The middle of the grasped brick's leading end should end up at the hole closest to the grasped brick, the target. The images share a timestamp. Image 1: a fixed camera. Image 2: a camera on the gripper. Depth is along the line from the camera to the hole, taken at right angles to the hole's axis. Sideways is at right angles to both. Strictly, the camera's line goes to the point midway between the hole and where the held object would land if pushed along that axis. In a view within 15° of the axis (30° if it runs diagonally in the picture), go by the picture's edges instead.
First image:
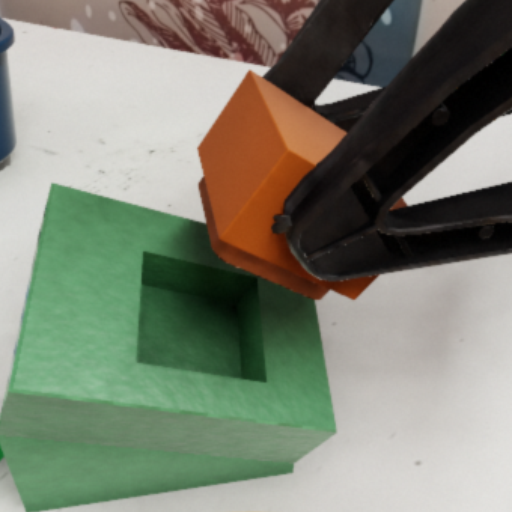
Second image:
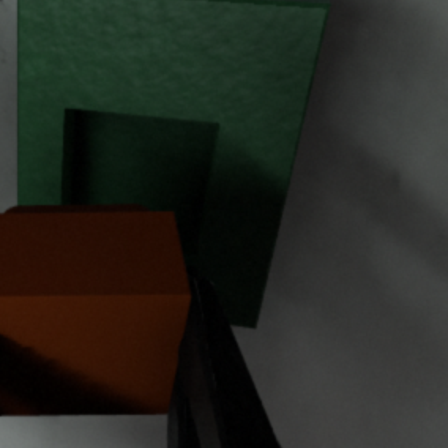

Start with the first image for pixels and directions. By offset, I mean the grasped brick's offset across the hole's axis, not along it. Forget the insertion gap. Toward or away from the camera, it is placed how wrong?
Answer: Too much toward the camera
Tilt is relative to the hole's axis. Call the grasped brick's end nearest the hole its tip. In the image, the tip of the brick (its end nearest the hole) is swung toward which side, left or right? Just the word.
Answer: left
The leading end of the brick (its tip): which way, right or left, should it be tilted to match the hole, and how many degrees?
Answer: Right, 4°
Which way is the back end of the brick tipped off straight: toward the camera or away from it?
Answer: The back end is tipped away from the camera.
